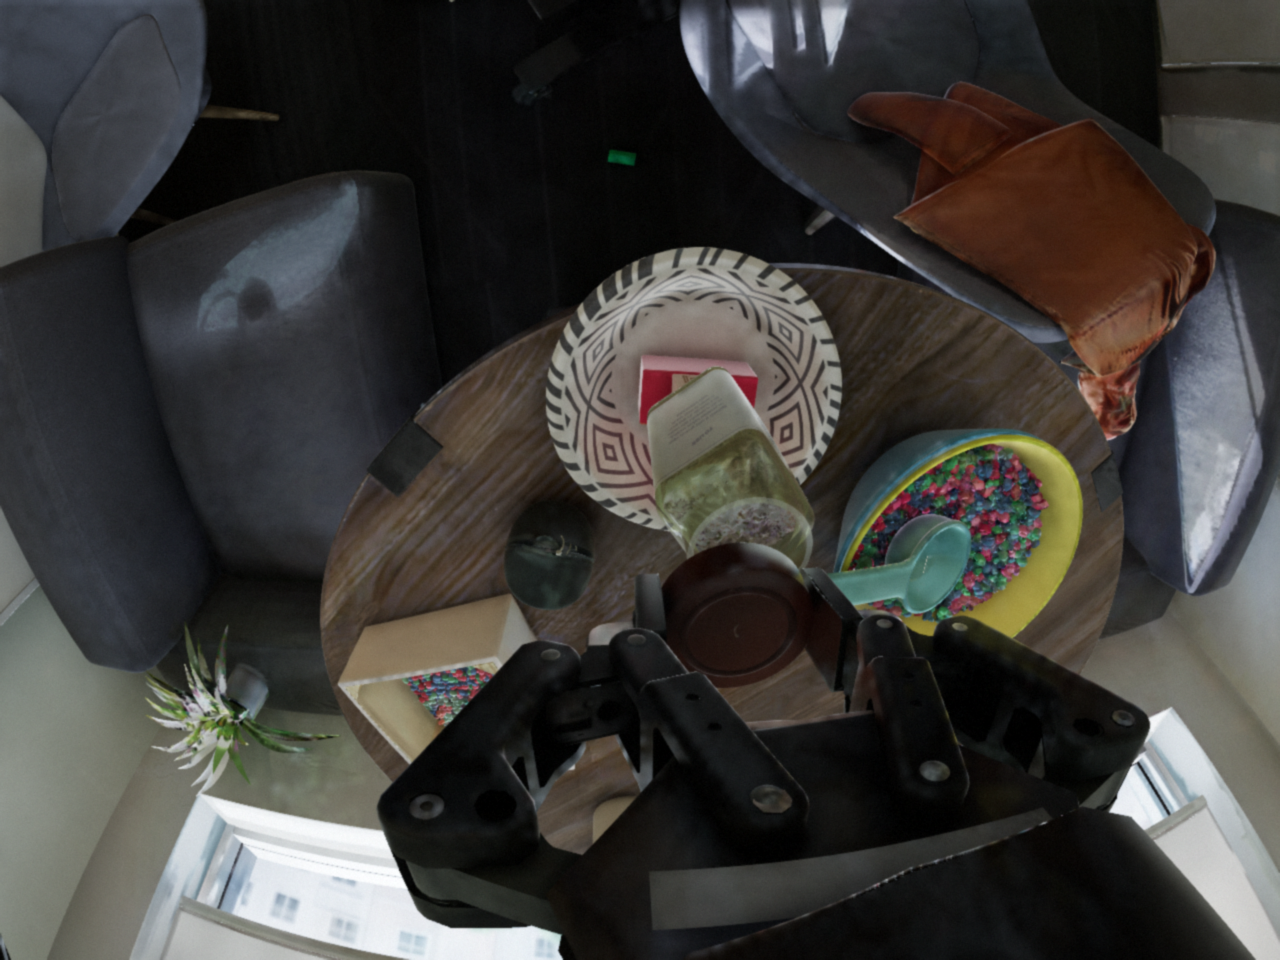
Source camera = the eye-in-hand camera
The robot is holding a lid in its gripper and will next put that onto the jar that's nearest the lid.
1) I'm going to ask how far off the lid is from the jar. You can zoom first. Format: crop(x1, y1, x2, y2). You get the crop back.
crop(590, 450, 850, 710)
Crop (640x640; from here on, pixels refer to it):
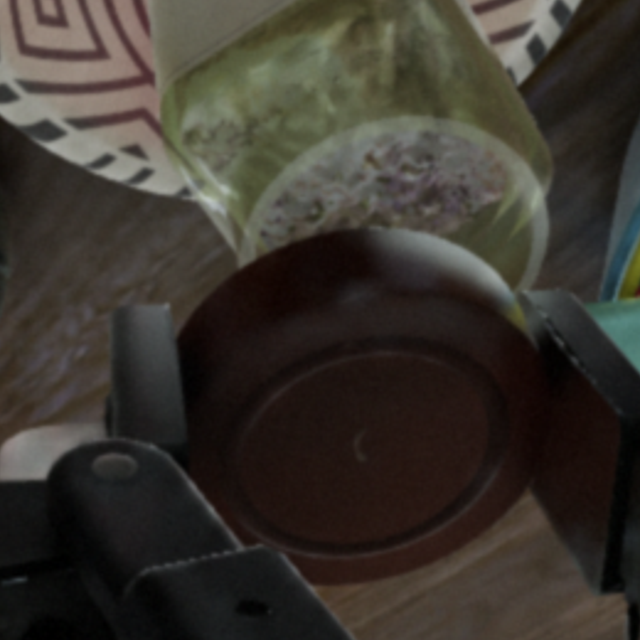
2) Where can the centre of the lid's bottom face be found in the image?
x=347, y=384
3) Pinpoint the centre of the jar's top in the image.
x=396, y=253
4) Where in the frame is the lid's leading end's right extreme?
x=528, y=329
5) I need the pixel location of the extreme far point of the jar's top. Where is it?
x=425, y=368
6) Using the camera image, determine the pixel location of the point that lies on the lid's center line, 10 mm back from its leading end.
x=362, y=440
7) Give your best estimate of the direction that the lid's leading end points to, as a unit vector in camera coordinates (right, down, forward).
[-0.04, -0.46, 0.89]
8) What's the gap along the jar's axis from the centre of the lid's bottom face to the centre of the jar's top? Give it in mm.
10.6 mm
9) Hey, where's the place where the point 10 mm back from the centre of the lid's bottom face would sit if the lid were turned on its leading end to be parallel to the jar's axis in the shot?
x=360, y=441
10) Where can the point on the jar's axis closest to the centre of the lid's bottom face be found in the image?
x=413, y=307
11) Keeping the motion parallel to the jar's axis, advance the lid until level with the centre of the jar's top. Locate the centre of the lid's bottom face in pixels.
x=334, y=329
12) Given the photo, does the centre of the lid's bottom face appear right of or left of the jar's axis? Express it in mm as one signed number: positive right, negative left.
-9.9
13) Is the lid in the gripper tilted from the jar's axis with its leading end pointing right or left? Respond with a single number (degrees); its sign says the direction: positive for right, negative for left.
-1
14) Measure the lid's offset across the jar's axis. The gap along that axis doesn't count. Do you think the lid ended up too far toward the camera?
No
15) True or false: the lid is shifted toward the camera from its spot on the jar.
False
